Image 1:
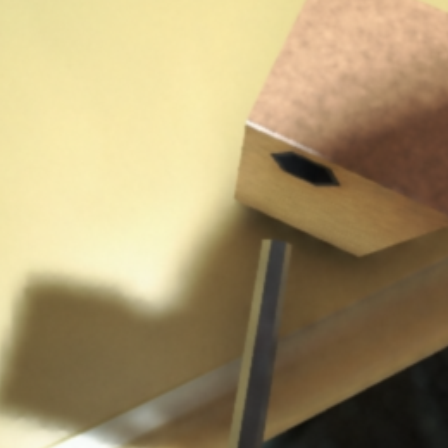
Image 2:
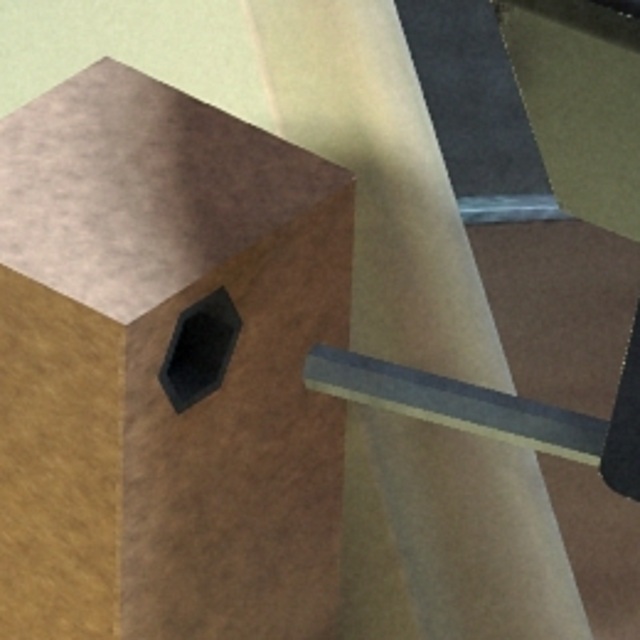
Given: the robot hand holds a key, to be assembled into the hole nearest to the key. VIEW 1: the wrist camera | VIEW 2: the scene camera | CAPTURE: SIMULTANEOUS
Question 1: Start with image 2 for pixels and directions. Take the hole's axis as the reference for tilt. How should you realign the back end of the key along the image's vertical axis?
Tilt it down
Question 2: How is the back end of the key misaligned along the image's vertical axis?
Tilted up
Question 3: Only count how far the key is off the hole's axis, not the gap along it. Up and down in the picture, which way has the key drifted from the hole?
Up
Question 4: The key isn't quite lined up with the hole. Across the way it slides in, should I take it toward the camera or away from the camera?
away
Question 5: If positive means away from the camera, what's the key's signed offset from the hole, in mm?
-2.6 mm
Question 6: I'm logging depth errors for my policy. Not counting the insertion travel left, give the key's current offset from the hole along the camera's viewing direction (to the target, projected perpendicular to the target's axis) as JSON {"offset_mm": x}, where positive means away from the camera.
{"offset_mm": -2.6}
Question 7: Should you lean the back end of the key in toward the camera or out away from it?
toward
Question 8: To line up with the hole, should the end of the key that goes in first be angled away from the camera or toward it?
away
